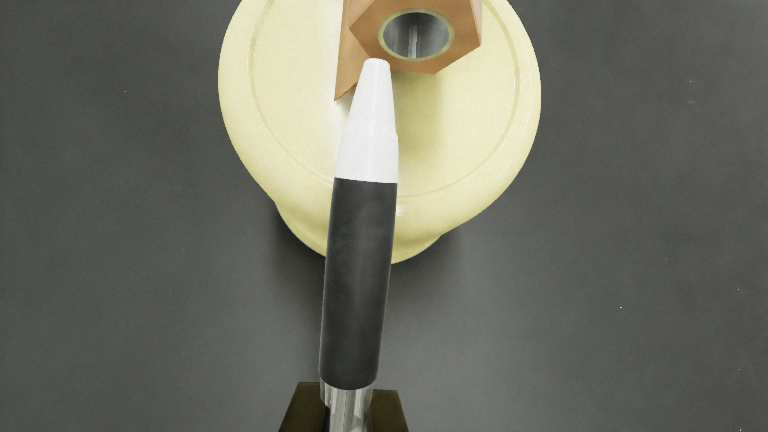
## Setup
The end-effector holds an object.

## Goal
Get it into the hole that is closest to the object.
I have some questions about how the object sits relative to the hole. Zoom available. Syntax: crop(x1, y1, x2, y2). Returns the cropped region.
crop(200, 0, 540, 340)
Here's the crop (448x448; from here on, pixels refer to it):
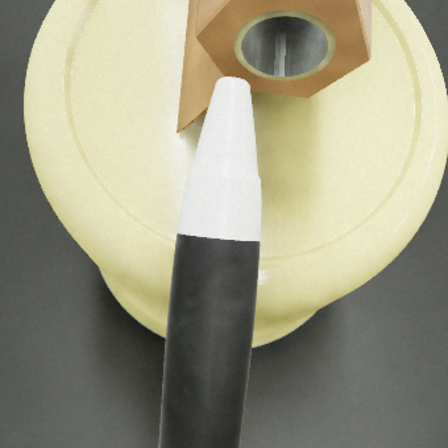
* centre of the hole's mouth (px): (284, 49)
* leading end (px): (233, 81)
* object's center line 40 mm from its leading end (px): (204, 398)
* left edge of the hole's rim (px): (241, 46)
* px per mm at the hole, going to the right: 7.8
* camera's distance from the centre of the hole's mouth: 6.5 cm
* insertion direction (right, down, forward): [0.06, -0.98, 0.17]
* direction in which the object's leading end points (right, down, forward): [0.10, -0.99, -0.14]
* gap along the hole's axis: 7 mm
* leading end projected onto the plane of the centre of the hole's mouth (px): (237, 30)

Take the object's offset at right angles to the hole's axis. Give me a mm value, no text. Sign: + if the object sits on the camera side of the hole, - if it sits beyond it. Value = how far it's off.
3

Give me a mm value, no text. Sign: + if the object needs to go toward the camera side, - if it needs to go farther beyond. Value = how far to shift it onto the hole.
-3

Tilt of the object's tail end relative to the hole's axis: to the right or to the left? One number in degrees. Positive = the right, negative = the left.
-2

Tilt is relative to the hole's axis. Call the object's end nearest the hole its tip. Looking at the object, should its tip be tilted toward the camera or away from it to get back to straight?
away

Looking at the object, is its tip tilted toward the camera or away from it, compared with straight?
toward
